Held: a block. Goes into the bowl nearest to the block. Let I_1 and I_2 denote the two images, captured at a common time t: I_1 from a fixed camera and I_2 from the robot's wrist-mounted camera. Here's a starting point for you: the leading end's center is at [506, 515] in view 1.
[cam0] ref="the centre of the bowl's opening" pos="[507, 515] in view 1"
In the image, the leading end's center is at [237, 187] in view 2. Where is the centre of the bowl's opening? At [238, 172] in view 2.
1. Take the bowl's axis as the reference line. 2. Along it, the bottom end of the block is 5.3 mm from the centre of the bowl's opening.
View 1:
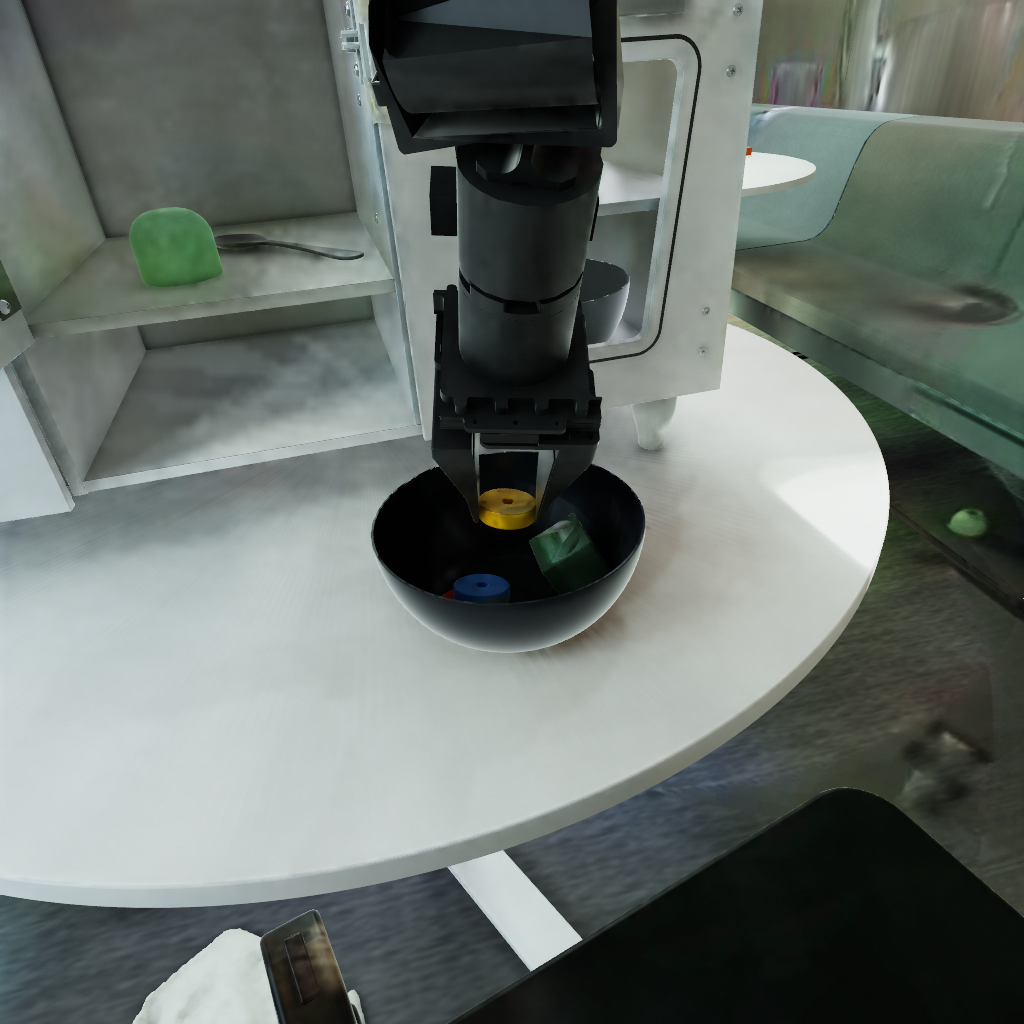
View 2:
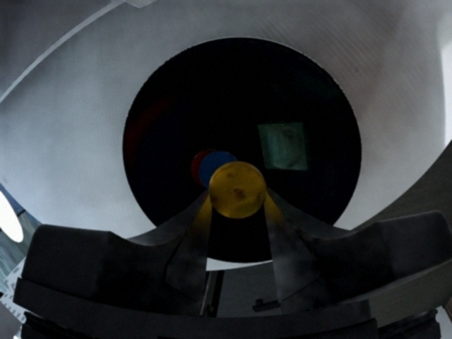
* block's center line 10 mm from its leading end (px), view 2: [237, 193]
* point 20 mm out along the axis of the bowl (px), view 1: [505, 488]

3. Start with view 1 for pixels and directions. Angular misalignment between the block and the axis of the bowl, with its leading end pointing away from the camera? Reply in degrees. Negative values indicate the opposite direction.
-4

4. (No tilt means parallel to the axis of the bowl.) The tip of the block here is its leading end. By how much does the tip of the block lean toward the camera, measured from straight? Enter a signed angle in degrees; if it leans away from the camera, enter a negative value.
4°
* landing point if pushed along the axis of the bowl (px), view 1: [507, 522]
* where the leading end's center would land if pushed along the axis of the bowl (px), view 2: [237, 183]
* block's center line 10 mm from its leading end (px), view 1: [507, 501]
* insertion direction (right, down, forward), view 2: [0.12, -0.40, 0.91]

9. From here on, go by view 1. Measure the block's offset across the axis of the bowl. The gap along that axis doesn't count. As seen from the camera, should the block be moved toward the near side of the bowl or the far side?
far

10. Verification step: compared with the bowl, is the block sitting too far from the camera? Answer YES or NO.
NO

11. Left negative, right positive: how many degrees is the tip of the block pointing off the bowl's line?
-7°

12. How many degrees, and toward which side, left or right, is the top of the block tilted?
7 degrees, right
